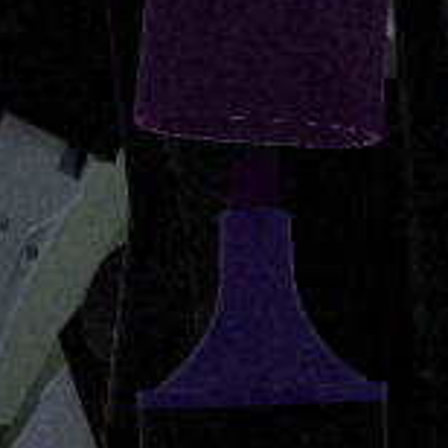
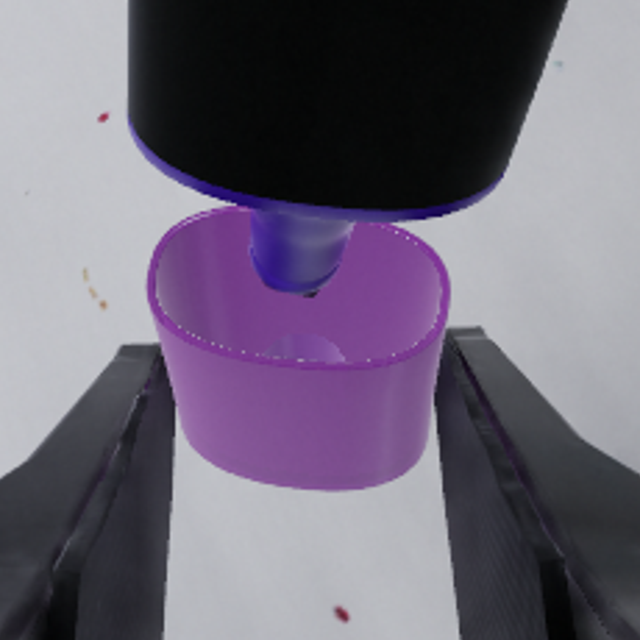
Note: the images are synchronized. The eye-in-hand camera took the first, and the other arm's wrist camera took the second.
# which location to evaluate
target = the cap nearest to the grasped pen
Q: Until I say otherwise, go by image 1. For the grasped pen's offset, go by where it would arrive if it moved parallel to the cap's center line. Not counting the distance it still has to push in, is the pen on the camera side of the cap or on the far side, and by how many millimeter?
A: On the far side, 2 mm.

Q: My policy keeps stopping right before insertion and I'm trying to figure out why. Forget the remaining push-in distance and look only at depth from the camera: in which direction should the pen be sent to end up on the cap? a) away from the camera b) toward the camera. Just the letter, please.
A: b

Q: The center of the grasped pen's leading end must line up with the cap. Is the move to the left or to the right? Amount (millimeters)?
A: 0 mm

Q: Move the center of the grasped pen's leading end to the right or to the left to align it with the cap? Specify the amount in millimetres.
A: 0 mm

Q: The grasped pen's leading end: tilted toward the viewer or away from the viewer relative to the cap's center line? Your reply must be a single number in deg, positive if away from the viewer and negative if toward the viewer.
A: +1

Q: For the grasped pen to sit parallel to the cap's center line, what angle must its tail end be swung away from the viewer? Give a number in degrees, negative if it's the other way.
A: +1
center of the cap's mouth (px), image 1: x=256, y=131
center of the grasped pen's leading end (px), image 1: x=253, y=153
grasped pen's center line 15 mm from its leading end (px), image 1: x=258, y=289
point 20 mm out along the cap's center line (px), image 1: x=241, y=314
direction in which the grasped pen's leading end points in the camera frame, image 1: [-0.04, -1.00, -0.02]
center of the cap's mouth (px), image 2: x=297, y=283
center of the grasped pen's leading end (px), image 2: x=289, y=290
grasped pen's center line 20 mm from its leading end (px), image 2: x=313, y=163
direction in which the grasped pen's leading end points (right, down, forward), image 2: [-0.09, 0.60, 0.79]
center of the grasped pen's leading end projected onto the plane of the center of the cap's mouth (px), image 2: x=290, y=301
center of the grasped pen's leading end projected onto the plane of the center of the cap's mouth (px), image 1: x=254, y=134

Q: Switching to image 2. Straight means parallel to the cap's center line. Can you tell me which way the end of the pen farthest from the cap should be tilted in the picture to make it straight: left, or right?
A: Left

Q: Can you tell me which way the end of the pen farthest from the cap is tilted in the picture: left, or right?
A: Right
